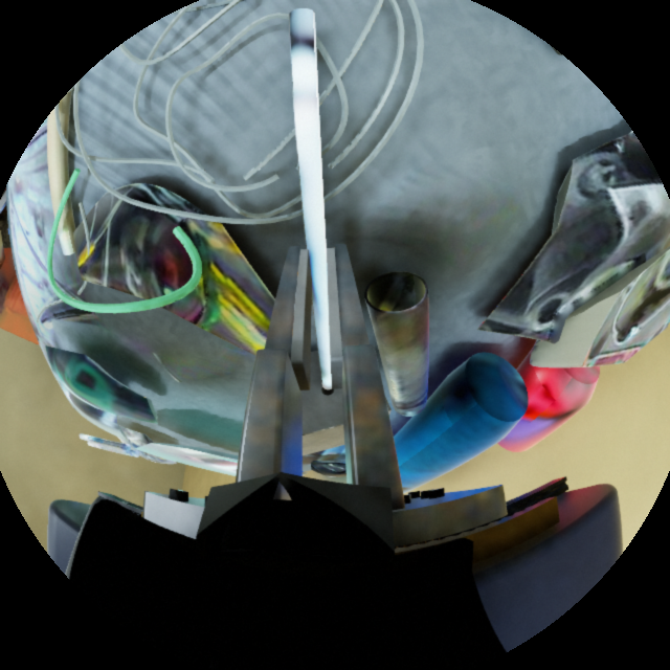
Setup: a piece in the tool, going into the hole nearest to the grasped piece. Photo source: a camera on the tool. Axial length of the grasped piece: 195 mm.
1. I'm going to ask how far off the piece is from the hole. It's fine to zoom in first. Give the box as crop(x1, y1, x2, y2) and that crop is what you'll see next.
crop(260, 320, 370, 430)
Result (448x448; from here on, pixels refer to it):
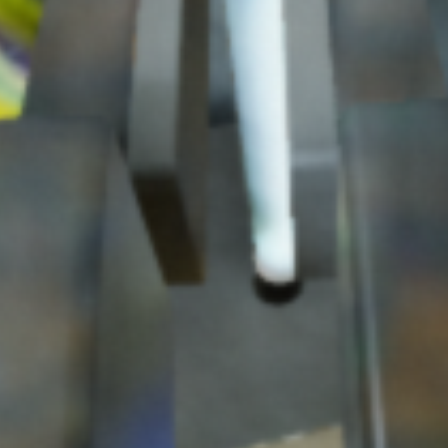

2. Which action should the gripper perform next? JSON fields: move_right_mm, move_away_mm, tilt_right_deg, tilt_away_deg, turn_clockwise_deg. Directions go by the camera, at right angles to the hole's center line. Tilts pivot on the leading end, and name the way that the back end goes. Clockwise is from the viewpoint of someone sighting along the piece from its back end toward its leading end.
{"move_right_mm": -0.5, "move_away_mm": -3.2, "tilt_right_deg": 2, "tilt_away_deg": 0, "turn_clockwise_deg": 0}
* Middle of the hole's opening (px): [277, 283]
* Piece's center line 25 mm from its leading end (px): [271, 178]
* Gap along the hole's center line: 0.3 mm
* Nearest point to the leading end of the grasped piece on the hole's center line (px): [277, 282]
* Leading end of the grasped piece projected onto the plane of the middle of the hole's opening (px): [280, 266]
